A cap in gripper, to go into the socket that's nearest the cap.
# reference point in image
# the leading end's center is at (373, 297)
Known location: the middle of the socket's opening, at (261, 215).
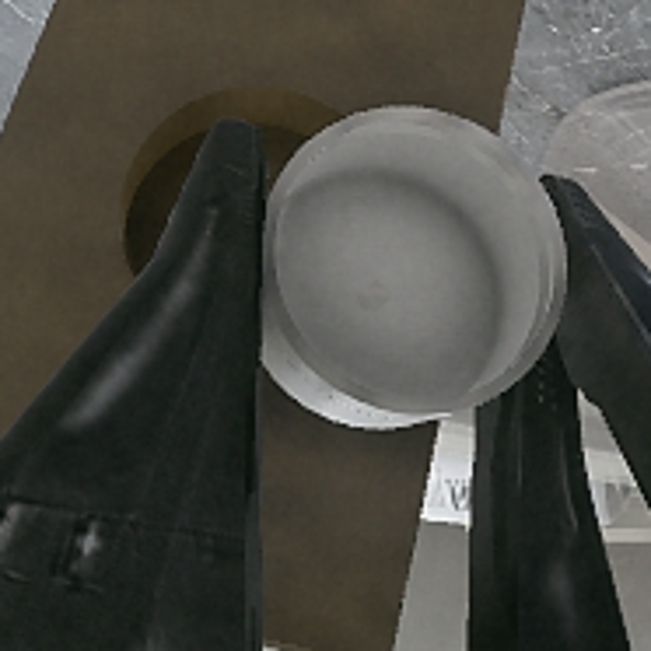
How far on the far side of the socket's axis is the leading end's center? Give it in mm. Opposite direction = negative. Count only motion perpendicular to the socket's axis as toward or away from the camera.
-8.3

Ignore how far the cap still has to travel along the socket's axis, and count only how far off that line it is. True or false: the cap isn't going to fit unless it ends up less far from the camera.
False

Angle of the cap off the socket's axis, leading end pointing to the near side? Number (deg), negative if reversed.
-1.9

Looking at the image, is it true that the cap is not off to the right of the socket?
No

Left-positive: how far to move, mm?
16.1 mm
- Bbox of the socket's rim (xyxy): [119, 86, 399, 355]
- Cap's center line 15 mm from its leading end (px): (405, 267)
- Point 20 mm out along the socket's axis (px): (276, 158)
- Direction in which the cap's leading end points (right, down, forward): [-0.31, 0.33, 0.89]
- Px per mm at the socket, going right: 7.9
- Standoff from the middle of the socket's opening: 14.4 mm
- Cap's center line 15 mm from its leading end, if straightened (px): (399, 260)
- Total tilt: 3.6°
